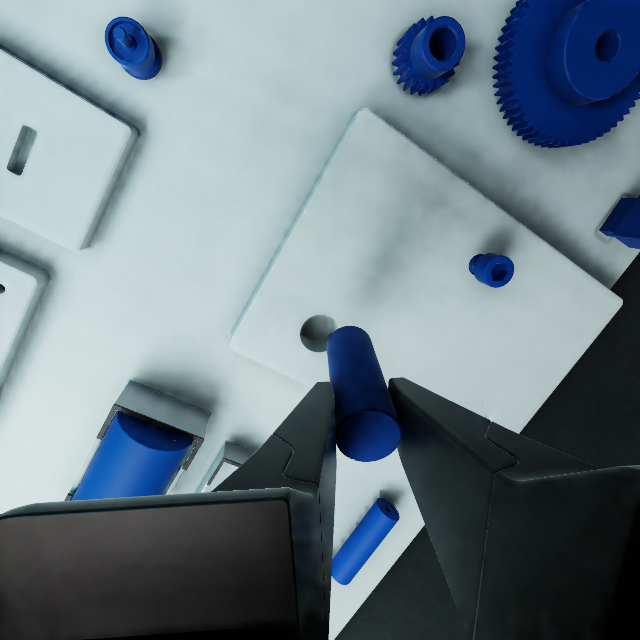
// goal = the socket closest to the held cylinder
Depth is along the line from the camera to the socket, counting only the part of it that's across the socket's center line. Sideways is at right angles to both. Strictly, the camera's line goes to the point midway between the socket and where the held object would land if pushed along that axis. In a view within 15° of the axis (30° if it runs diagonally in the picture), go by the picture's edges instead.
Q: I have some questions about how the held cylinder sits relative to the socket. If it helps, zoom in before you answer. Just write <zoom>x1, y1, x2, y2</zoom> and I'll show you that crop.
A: <zoom>240, 210, 480, 450</zoom>
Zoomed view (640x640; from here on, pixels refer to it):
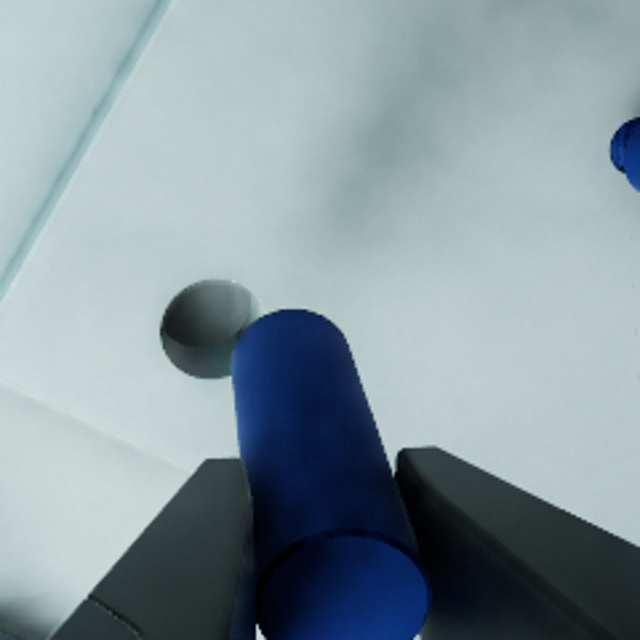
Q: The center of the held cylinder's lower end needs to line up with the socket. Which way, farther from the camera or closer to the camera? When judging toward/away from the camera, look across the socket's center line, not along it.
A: Farther
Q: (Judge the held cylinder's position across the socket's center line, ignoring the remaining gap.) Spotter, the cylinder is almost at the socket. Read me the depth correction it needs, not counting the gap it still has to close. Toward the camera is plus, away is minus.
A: -1.5 mm
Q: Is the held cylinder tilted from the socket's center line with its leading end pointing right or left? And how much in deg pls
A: Right, 8°
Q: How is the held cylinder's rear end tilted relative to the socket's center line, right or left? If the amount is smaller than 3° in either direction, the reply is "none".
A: Left
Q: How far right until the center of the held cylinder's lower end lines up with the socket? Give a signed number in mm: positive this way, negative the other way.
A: -8.0
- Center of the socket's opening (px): (213, 330)
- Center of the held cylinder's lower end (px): (290, 362)
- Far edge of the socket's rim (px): (235, 373)
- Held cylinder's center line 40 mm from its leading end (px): (330, 544)
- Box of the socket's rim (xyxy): [161, 279, 266, 379]
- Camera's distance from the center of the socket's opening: 16.2 cm
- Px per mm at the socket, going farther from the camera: 5.9
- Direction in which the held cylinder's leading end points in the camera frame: [-0.03, -0.38, 0.92]
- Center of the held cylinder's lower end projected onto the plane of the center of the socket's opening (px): (256, 300)
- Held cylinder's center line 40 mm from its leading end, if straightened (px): (378, 519)
